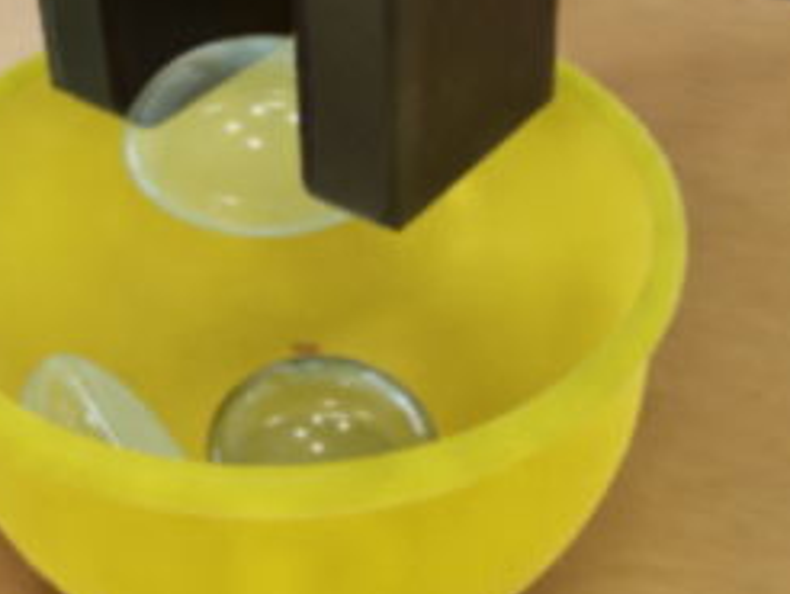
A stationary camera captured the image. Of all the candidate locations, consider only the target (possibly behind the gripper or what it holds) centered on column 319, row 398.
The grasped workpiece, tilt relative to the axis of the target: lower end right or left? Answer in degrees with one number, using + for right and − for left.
0

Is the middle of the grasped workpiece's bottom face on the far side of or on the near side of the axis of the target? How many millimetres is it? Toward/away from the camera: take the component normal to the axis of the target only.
2.0 mm to the near side

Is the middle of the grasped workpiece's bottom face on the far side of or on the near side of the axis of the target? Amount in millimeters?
2.0 mm to the near side
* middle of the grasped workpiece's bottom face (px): [268, 167]
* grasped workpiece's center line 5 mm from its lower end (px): [263, 110]
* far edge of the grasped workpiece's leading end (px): [263, 89]
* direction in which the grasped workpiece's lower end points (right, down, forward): [-0.06, 0.71, 0.70]
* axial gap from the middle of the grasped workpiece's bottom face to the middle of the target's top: 25.6 mm
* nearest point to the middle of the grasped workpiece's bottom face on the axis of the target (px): [303, 149]
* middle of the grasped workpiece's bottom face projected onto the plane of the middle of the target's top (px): [288, 416]
